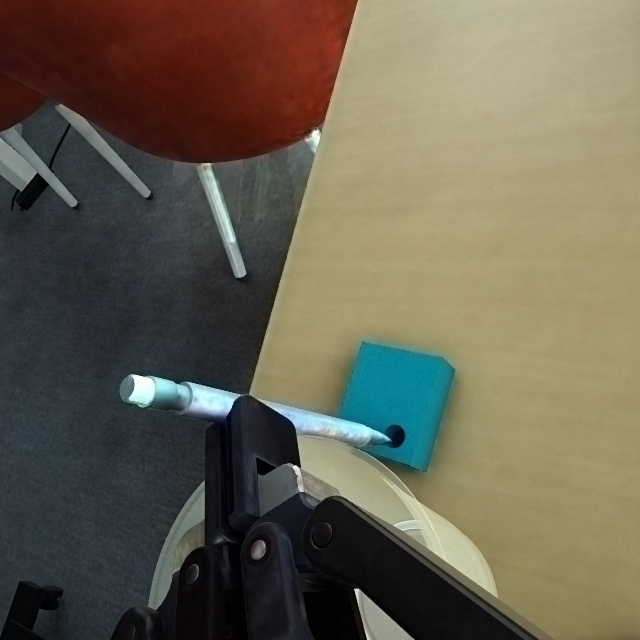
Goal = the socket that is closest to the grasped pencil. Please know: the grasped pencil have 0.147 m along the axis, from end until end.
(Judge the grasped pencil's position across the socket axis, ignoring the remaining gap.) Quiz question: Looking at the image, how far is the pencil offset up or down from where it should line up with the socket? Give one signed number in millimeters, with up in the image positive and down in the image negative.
-3 mm
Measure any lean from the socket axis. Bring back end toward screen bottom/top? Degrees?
Toward screen top, 5°
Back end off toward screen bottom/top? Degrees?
Toward screen bottom, 5°
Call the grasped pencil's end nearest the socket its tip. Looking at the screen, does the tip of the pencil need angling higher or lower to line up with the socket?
Lower
